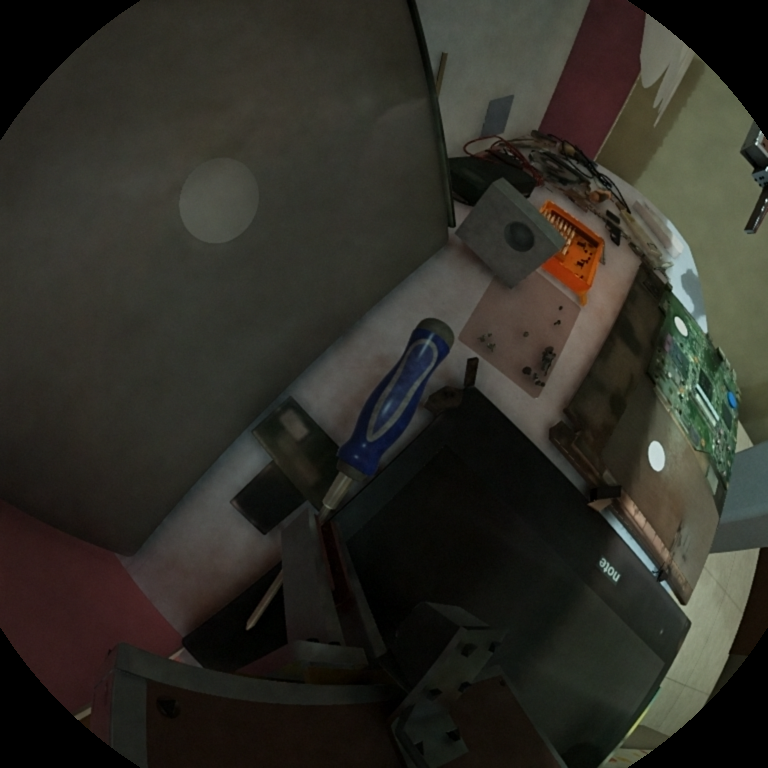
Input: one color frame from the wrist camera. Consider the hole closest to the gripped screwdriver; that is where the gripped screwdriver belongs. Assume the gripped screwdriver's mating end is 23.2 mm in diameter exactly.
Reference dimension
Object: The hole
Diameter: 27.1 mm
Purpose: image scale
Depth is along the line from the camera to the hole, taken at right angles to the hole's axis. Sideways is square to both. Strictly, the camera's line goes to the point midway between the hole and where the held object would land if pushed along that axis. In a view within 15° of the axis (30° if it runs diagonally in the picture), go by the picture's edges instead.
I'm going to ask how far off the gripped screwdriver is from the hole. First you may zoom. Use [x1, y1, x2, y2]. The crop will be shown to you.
[250, 100, 590, 440]
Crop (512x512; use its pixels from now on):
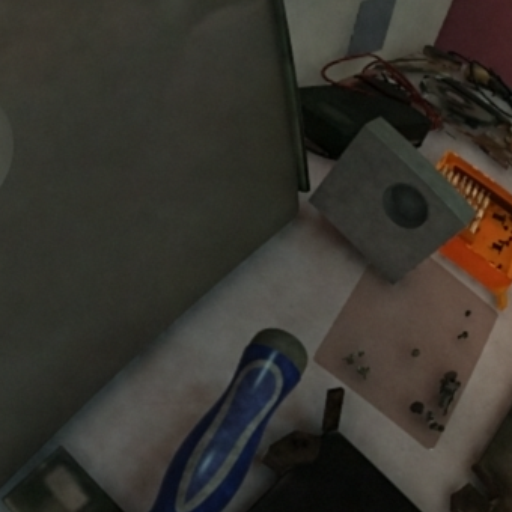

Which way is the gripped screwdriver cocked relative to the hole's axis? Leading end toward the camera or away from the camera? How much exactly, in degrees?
toward, 5.7°

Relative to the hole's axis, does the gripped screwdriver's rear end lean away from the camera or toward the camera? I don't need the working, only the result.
away

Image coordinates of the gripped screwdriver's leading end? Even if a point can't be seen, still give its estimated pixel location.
(287, 340)

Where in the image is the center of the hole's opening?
(404, 206)

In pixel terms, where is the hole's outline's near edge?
(419, 191)

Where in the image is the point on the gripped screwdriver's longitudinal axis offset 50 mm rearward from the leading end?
(218, 452)

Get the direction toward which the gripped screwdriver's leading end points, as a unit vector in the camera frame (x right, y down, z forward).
[0.52, -0.81, 0.26]

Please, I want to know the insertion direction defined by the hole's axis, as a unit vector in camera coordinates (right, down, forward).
[0.65, -0.66, 0.36]

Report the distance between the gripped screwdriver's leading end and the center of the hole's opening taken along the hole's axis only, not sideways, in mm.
123 mm

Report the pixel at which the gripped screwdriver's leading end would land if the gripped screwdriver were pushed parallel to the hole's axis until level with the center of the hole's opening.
(412, 212)

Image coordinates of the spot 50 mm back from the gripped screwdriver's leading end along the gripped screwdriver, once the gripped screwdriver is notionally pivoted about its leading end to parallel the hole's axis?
(198, 430)
